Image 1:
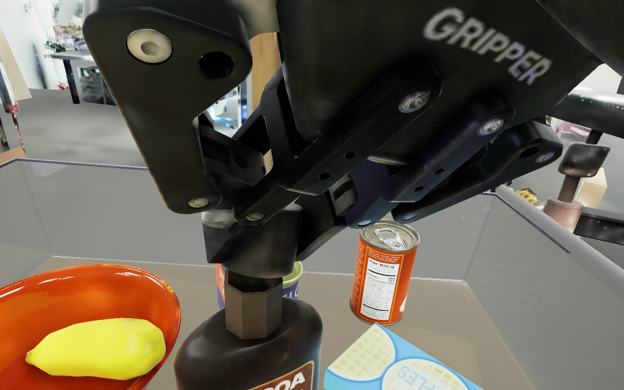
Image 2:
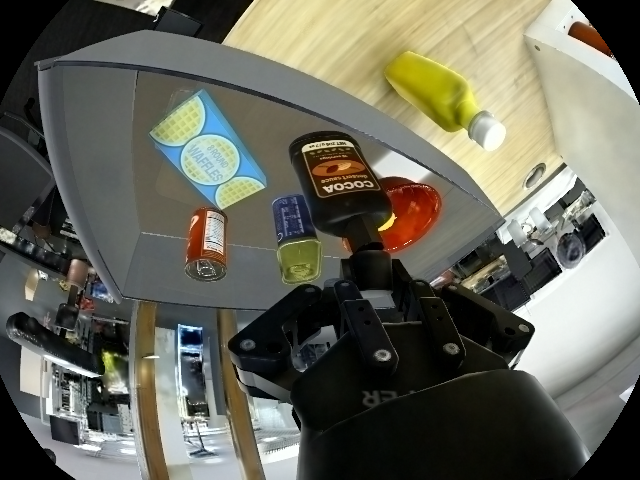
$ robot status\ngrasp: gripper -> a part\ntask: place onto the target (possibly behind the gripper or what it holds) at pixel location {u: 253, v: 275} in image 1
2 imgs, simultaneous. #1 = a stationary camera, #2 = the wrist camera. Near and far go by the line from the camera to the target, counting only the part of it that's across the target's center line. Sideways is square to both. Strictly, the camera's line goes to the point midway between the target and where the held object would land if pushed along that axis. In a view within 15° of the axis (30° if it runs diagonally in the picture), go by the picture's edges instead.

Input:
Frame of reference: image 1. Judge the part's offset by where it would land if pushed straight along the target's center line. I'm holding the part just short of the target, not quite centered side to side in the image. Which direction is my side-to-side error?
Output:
Rightward.
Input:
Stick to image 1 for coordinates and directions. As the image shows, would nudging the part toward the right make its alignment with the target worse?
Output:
Yes
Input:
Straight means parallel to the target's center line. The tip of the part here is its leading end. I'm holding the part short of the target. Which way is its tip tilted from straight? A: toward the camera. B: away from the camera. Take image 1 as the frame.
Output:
A
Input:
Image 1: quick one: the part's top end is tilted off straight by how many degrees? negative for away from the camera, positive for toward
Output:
-17°
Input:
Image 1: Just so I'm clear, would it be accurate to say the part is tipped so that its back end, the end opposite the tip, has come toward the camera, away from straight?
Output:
No
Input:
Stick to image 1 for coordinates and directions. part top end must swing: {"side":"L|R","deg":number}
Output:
{"side":"L","deg":9}
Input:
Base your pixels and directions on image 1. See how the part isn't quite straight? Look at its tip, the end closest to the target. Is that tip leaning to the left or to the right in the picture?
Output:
Left
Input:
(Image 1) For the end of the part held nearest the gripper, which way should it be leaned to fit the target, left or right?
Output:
left
